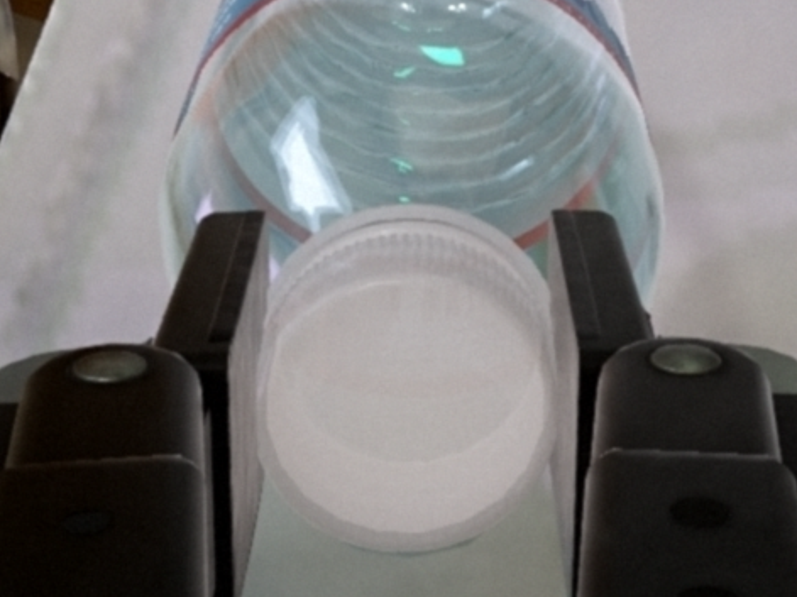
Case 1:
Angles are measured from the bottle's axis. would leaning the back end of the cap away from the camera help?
yes

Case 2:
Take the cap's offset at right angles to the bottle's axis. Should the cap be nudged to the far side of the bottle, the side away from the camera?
Yes

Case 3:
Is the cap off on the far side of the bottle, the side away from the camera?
No

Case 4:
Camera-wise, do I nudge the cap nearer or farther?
farther
